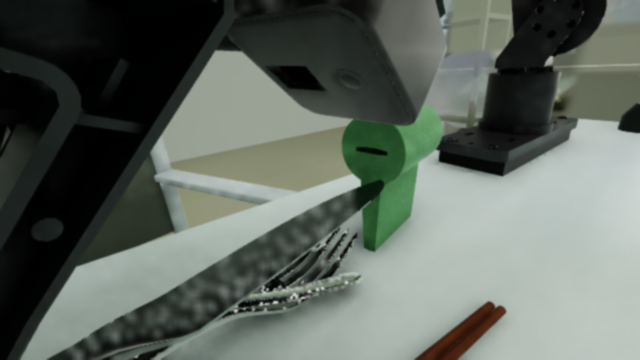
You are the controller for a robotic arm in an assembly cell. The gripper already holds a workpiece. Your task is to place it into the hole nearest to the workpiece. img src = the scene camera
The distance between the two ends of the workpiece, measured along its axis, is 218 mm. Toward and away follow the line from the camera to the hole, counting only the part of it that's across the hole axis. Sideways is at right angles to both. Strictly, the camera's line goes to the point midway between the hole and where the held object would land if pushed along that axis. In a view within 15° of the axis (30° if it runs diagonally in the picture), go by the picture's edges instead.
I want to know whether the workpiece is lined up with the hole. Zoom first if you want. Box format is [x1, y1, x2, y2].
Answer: [260, 80, 470, 290]
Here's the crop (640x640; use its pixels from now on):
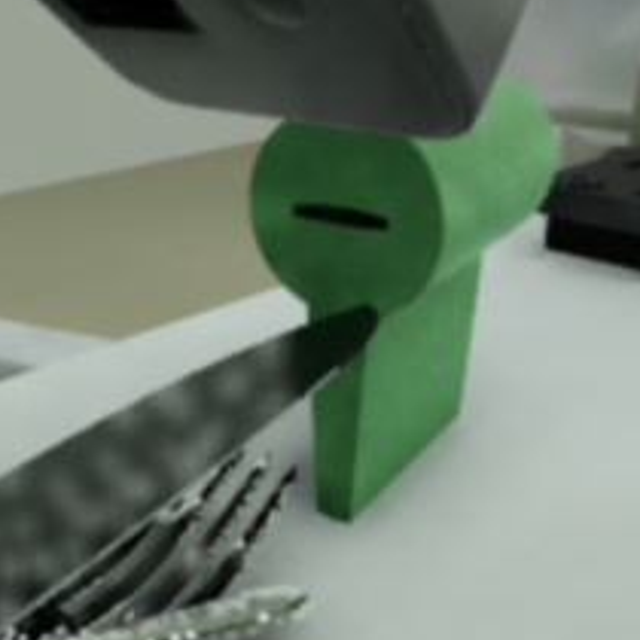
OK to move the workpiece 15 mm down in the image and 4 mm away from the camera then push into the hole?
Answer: Not yet. That move goes the wrong way. Shift the workpiece 15 mm up in the image and 4 mm away from the camera. Then slide it straight in.
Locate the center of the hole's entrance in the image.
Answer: (338, 215)
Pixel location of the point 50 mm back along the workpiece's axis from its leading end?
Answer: (148, 451)
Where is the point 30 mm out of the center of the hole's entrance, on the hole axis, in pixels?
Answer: (230, 268)
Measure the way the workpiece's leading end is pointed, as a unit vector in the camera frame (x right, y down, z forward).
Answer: [0.65, -0.32, 0.69]
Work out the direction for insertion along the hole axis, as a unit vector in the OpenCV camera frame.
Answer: [0.63, -0.31, 0.71]
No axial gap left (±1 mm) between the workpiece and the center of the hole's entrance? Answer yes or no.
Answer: no
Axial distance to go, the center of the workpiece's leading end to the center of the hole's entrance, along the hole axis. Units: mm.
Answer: 10 mm
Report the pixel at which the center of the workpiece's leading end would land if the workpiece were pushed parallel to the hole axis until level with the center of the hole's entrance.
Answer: (403, 286)
